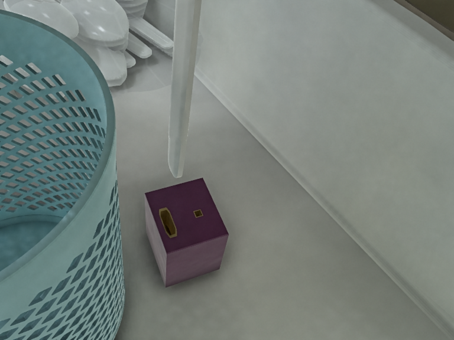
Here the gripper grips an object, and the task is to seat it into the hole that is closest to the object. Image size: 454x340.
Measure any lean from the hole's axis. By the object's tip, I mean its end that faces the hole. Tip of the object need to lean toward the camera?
No
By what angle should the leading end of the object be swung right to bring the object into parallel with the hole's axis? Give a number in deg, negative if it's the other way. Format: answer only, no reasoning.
1.6
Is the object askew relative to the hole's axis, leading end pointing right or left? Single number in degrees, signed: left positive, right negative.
1.6
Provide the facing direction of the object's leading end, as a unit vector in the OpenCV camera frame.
[-0.14, 0.76, 0.63]
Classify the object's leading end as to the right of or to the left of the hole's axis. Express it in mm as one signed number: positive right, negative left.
2
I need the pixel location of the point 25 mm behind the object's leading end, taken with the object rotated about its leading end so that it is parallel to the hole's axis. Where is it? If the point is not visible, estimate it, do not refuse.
[177, 121]
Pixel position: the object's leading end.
[174, 173]
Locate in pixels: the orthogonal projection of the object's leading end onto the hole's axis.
[169, 170]
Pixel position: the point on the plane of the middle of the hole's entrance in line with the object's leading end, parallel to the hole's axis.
[172, 224]
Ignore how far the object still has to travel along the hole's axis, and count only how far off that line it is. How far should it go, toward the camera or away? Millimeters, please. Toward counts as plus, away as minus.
-1 mm
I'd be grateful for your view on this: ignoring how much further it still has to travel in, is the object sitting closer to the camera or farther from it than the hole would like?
closer
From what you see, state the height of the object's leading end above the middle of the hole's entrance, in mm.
35
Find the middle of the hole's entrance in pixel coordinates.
[168, 222]
